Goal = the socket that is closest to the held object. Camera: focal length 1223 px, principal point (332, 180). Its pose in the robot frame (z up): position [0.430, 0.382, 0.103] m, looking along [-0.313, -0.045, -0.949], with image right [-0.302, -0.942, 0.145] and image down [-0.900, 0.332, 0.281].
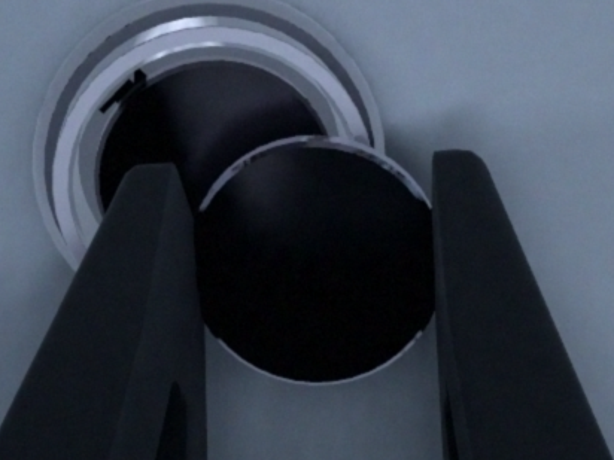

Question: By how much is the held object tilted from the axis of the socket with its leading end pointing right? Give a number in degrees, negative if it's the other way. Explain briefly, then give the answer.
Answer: Leading end at (316, 254)
10 mm back along its center line: (310, 298)
If it were straight, that would be at (335, 301)
The difference has a component of 23.1 px left
At about 13.93 px/mm, that's 23.1 / 13.93 = 1.7 mm
Its rear end leans asin(1.7 / 10) = 10° that way, so its leading end points right
=> 10
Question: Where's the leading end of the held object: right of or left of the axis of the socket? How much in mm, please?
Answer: 6.1 mm right
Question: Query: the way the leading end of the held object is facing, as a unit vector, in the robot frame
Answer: [-0.08, -0.16, -0.98]
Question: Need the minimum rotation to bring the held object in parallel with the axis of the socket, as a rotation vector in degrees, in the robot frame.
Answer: [9, -5, 0]
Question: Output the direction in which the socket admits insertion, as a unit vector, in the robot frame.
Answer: [0.00, 0.00, -1.00]
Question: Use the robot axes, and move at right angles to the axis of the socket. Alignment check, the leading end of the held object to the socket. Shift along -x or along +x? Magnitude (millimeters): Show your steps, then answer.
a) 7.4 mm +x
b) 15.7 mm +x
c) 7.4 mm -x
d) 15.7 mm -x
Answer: Move right ≈ -6.1 mm, along [-0.05, -1.00, 0.00]
Move farther from the camera ≈ -7.1 mm, along [-1.00, 0.05, 0.00]
x: -6.1 × -0.05 + -7.1 × -1.0 = 7.4 mm
=> a
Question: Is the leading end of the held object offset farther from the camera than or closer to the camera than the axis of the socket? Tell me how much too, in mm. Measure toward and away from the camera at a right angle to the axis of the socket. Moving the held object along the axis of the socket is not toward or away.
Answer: 7.1 mm farther
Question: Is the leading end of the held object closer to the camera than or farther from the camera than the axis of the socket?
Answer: Farther
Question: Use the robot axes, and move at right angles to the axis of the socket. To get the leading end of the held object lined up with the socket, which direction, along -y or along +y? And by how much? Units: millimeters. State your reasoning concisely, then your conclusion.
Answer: Move right ≈ -6.1 mm, along [-0.05, -1.00, 0.00]
Move farther from the camera ≈ -7.1 mm, along [-1.00, 0.05, 0.00]
y: -6.1 × -1.0 + -7.1 × 0.05 = 5.7 mm
=> 5.7 mm +y
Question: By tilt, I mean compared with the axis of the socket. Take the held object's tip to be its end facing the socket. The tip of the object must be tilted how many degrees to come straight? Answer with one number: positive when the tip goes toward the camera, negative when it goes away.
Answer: +4°
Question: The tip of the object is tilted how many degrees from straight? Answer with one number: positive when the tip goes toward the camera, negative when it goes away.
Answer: -4°
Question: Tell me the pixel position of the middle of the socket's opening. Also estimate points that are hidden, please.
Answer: (216, 185)
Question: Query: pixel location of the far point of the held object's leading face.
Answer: (348, 367)
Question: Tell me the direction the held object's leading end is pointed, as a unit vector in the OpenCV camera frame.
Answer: [0.03, -0.26, 0.97]
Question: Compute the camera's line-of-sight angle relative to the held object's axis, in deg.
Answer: 19
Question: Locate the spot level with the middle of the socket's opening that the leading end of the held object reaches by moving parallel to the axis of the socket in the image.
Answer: (312, 243)
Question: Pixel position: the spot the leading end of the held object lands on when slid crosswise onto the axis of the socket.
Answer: (218, 195)
